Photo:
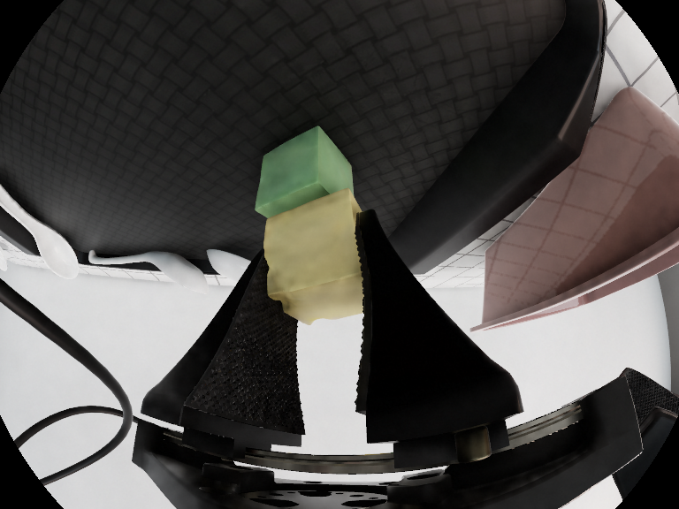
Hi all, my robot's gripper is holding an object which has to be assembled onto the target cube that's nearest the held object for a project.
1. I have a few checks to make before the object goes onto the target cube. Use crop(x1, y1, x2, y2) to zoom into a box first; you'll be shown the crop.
crop(190, 140, 450, 400)
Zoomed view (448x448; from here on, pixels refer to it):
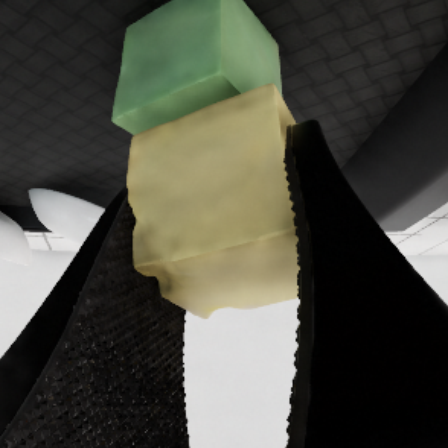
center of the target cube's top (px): [201, 130]
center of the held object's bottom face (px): [230, 149]
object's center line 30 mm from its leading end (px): [239, 263]
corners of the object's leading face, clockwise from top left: [131, 133], [274, 78], [319, 164], [199, 201]
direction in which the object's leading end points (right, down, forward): [-0.09, -0.84, 0.54]
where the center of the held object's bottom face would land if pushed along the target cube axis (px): [229, 116]
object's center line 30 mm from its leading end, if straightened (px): [235, 272]
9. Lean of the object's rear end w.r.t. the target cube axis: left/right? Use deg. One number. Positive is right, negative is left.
1
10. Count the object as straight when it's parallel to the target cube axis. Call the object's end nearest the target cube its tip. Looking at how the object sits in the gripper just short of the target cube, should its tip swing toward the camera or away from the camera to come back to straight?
Its tip should swing 10° toward the camera.
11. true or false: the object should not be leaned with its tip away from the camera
true
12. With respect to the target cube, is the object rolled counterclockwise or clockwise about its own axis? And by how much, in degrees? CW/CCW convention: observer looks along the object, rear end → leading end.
clockwise, 7°
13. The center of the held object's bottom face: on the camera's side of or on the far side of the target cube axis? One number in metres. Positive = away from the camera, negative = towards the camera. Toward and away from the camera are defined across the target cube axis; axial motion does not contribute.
-0.0068
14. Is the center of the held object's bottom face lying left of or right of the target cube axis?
right
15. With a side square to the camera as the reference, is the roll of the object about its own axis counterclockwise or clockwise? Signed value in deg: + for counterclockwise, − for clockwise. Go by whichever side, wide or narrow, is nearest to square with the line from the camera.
22
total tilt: 11°
